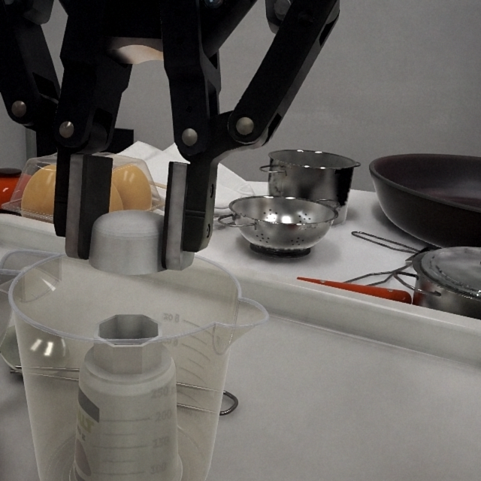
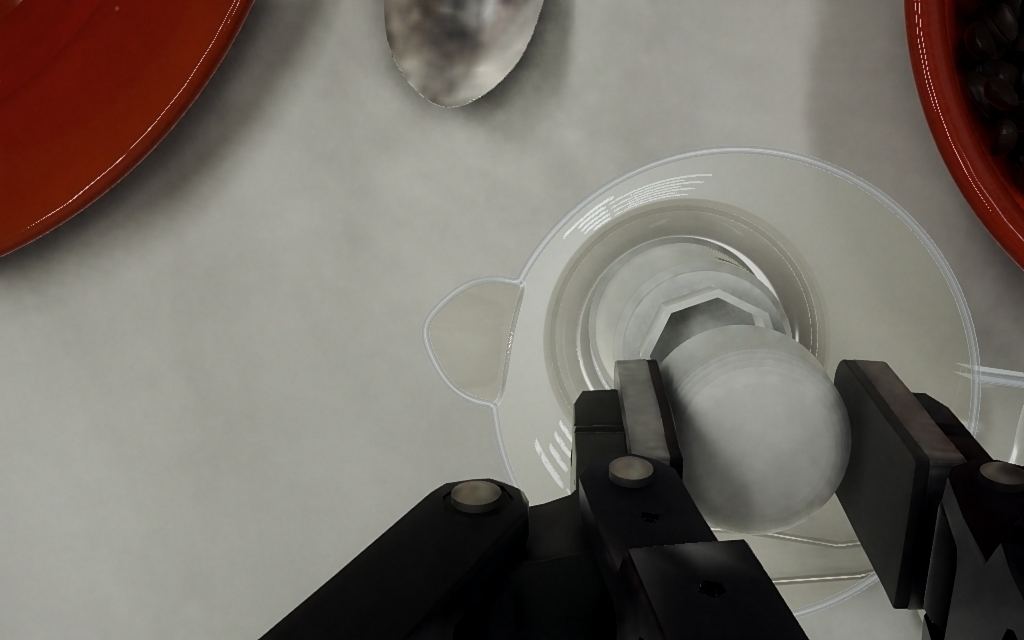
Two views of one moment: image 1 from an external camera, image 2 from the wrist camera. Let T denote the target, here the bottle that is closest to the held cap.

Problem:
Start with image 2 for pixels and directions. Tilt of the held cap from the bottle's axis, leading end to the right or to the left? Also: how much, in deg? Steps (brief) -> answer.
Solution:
Leading end at (738, 422)
10 mm back along its center line: (751, 437)
If it were straight, that would be at (748, 435)
The difference has a component of 2.3 px to the right
At about 6.62 px/mm, that's 2.3 / 6.62 = 0.3 mm
Its back end leans asin(0.3 / 10) = 2° that way, so its leading end points to the left
Final answer: Left, 2°
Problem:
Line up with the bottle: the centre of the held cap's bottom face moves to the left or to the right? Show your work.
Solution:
Leading end at (738, 422), bottle at (712, 360)
Gap along the axis ≈ 25.3 mm
Pushed straight on, it lands at (718, 397)
Its miss has a component of 5.9 px to the right
Scale that way ≈ 5.42 px/mm
Offset = 5.9 / 5.42 = 1.1 mm
Final answer: Left
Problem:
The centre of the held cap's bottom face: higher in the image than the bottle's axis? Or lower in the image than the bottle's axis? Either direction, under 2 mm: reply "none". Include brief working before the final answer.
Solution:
Leading end at (738, 422), bottle at (712, 360)
Gap along the axis ≈ 25.3 mm
Pushed straight on, it lands at (718, 397)
Its miss has a component of 37.4 px toward the bottom of the picture
Scale that way ≈ 5.32 px/mm
Offset = 37.4 / 5.32 = 7.0 mm
Final answer: Lower
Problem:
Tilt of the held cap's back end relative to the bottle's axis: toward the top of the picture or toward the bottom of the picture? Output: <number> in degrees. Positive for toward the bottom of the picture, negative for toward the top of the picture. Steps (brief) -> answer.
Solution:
Leading end at (738, 422)
10 mm back along its center line: (751, 437)
If it were straight, that would be at (748, 435)
The difference has a component of 2.9 px toward the bottom of the picture
At about 6.45 px/mm, that's 2.9 / 6.45 = 0.4 mm
Its back end leans asin(0.4 / 10) = 2° that way, so its leading end points toward the top of the picture
Final answer: 2
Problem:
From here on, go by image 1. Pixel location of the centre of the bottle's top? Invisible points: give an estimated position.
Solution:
(128, 329)
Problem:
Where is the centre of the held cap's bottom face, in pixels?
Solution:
(133, 259)
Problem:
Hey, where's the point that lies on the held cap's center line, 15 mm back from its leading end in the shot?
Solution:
(133, 220)
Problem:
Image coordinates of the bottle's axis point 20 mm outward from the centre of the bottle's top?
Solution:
(129, 280)
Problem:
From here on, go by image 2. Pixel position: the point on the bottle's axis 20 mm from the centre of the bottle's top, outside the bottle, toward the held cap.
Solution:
(728, 375)
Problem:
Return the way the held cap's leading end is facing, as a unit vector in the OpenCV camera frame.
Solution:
[0.03, -0.13, 0.99]
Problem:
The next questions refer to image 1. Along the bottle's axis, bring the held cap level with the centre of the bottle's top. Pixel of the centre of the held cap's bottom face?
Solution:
(132, 320)
